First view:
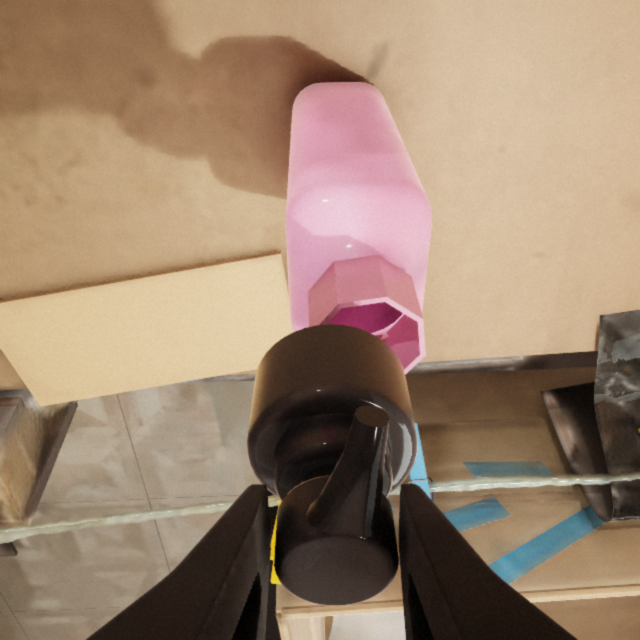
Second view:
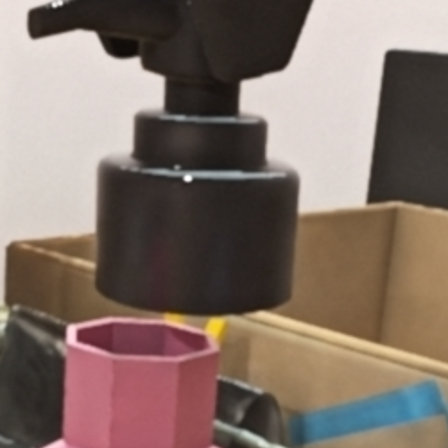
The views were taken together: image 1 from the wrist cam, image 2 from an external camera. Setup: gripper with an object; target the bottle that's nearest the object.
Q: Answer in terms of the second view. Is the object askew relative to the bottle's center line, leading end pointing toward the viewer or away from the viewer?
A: Away
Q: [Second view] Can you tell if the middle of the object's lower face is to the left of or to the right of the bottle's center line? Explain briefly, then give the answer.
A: Leading end at (194, 287), bottle at (142, 338)
Gap along the axis ≈ 11.7 mm
Pushed straight on, it lands at (189, 349)
Its miss has a component of 47.2 px to the right
Scale that way ≈ 5.45 px/mm
Offset = 47.2 / 5.45 = 8.7 mm
Answer: Right
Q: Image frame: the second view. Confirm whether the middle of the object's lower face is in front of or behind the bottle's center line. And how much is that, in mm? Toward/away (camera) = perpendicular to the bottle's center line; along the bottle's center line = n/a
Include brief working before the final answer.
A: The second view: leading end at (194, 287), bottle at (142, 338)
The first view: leading end at (330, 387), bottle at (368, 345)
Let g be the gap along the axis, d the offset away from the second view's camera, and s the offset to the right in the second view
s ≈ 8.7 mm
In the second view it looks 9.8 mm out along the axis: 0.97 g + 0.26 d - 0.01 s = 9.8
In the first view it looks -10.2 mm across the axis (right is positive): 0.64 d - 0.77 s = -10.2
Solving: g = 11.7 mm, d = -5.5 mm
Answer: 5.5 mm in front
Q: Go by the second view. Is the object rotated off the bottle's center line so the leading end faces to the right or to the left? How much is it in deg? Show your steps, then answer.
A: Leading end at (194, 287)
30 mm back along its center line: (201, 115)
If it were straight, that would be at (207, 114)
The difference has a component of 6.5 px to the left
At about 5.91 px/mm, that's 6.5 / 5.91 = 1.1 mm
Its tail end leans asin(1.1 / 30) = 2° that way, so its leading end points to the right
Answer: 2° right
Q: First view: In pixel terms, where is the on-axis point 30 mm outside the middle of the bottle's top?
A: (381, 436)
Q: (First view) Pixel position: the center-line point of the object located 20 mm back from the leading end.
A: (332, 448)
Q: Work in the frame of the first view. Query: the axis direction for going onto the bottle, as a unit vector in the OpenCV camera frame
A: [-0.03, -0.60, 0.80]
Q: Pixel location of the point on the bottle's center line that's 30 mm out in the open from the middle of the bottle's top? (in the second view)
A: (153, 175)
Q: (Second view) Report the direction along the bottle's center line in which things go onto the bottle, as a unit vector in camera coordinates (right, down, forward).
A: [-0.09, 0.95, 0.31]
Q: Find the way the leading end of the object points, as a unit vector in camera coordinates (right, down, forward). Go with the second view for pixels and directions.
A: [-0.06, 0.93, 0.37]
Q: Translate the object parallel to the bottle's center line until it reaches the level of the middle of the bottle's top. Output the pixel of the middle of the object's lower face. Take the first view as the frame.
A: (328, 355)
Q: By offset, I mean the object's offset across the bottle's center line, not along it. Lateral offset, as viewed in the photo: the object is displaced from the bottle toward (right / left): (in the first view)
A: Left
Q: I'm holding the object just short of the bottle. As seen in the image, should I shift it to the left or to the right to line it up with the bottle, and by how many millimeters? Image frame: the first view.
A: To the right, 10.1 mm
